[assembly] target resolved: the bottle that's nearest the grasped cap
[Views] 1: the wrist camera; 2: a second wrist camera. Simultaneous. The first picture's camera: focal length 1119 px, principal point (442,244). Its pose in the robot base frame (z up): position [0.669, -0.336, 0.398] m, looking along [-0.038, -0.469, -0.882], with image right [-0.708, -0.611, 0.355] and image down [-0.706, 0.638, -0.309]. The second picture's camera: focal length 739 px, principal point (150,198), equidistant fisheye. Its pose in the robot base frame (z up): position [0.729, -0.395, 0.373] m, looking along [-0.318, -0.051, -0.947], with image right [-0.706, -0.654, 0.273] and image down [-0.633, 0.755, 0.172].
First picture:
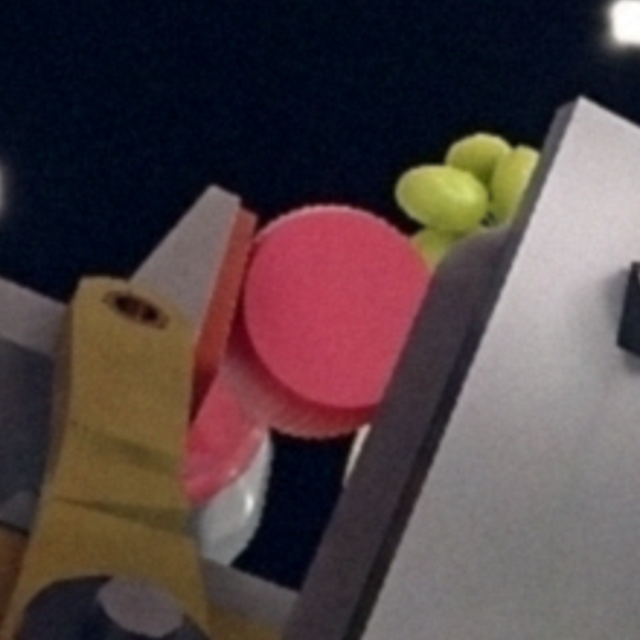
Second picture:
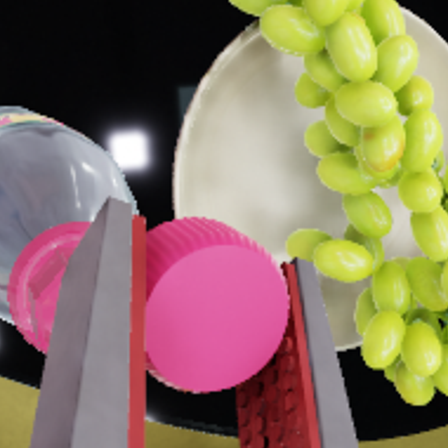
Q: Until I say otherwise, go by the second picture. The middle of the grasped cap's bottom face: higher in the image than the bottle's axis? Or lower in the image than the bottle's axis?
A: Higher
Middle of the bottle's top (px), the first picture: (186,384)
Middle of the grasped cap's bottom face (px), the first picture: (314,333)
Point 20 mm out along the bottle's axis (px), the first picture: (209,353)
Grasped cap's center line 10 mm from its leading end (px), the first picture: (333,316)
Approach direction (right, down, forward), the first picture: [-0.36, 0.31, 0.88]
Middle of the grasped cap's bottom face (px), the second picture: (188,293)
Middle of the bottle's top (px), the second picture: (94,316)
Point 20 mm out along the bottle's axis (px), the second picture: (117,353)
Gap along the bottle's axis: 9.0 mm
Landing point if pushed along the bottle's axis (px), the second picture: (174,280)
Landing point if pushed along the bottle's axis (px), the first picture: (299,347)
